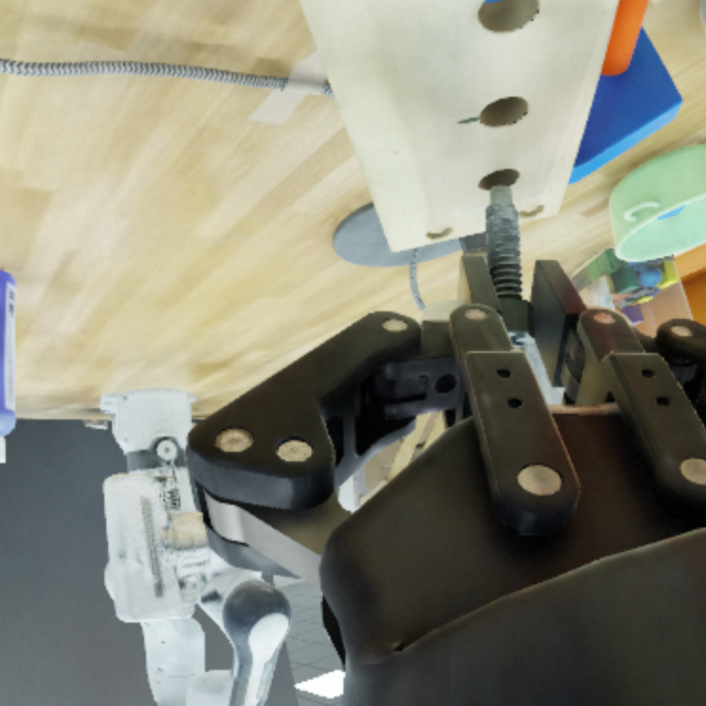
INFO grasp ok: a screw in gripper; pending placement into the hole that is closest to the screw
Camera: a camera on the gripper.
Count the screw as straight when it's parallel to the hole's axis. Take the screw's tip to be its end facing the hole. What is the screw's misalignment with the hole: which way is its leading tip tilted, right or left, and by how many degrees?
Right, 12.2 degrees
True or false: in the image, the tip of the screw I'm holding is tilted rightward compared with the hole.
True
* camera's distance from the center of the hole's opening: 19.6 cm
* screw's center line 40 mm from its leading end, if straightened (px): (533, 303)
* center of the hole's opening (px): (499, 180)
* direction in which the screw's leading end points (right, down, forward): [0.06, -0.91, 0.40]
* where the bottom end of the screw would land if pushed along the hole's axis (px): (497, 180)
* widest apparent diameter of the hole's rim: 41 px
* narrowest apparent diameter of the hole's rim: 18 px
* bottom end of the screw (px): (500, 190)
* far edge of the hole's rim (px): (502, 188)
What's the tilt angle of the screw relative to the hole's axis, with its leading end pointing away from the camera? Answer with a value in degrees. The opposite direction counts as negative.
+6.4
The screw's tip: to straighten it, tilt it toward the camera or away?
Toward, by 6.4°.
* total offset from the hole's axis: 0.5 mm
